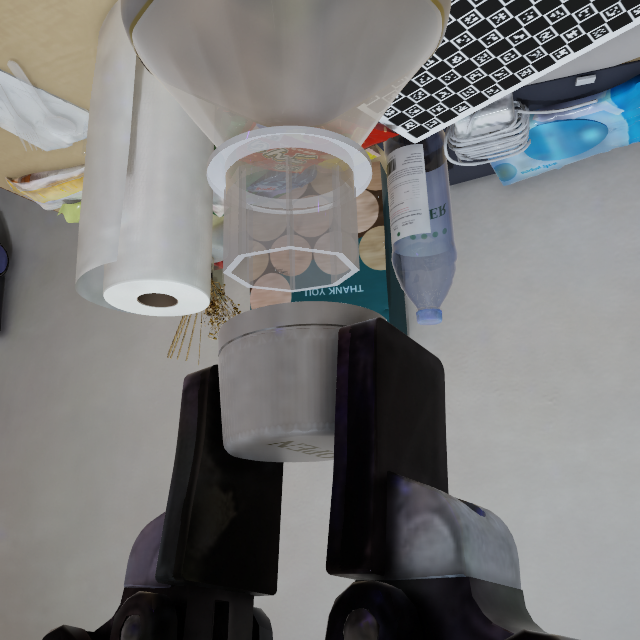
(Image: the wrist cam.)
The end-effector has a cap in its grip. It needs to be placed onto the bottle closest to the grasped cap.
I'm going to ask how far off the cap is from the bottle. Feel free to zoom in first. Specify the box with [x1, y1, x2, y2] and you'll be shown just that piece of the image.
[120, 180, 500, 560]
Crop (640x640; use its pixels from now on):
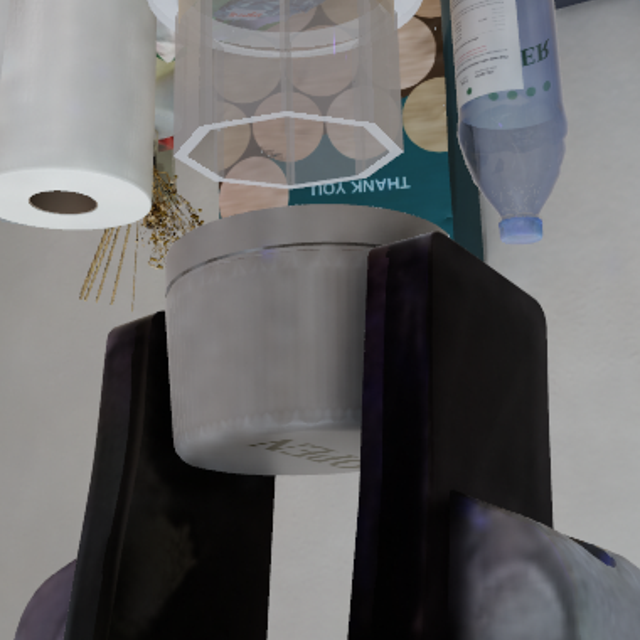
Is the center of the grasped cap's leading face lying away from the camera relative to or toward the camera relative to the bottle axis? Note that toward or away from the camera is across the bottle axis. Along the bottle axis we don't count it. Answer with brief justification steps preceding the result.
Leading end at (310, 257), bottle at (289, 153)
Gap along the axis ≈ 12.8 mm
Pushed straight on, it lands at (307, 146)
Its miss has a component of 6.9 px toward the camera
Scale that way ≈ 3.04 px/mm
Offset = 6.9 / 3.04 = 2.3 mm
So: toward
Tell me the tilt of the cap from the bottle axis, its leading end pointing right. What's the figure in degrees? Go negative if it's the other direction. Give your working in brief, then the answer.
Leading end at (310, 257)
20 mm back along its center line: (318, 443)
If it were straight, that would be at (314, 445)
The difference has a component of 4.0 px right
At about 9.76 px/mm, that's 4.0 / 9.76 = 0.4 mm
Its back end leans asin(0.4 / 20) = 1° that way, so its leading end points left
So: -1
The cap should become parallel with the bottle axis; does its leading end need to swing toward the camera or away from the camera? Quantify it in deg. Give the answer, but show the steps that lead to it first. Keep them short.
Leading end at (310, 257)
20 mm back along its center line: (318, 443)
If it were straight, that would be at (314, 445)
The difference has a component of 1.4 px toward the camera
At about 0.83 px/mm, that's 1.4 / 0.83 = 1.7 mm
Its back end leans asin(1.7 / 20) = 5° that way, so its leading end points away from the camera
So: toward, 5°
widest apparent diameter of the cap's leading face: 288 px
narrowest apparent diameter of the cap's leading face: 95 px
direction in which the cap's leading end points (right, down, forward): [-0.05, -0.94, 0.34]
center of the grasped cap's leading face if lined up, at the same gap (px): (291, 263)
